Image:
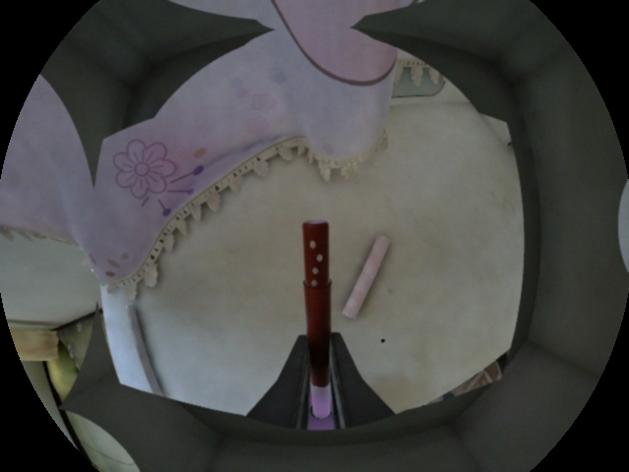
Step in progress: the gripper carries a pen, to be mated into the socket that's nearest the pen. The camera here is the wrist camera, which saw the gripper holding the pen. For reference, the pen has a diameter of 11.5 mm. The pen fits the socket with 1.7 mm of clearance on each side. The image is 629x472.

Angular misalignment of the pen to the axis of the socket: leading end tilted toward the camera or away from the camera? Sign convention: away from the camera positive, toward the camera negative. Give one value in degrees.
-1
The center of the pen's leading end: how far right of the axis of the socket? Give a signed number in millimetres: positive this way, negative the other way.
0.2
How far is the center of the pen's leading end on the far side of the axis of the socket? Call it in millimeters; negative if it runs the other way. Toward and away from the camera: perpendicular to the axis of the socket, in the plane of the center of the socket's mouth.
-2.0
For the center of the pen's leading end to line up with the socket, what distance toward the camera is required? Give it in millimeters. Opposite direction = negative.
-2.0
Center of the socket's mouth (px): [321, 409]
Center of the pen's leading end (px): [321, 412]
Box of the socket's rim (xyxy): [310, 401, 332, 418]
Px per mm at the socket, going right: 1.5
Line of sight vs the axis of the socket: 27 degrees
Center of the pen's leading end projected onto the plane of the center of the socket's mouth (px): [321, 412]
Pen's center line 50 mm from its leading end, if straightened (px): [319, 371]
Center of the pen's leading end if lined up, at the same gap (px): [321, 409]
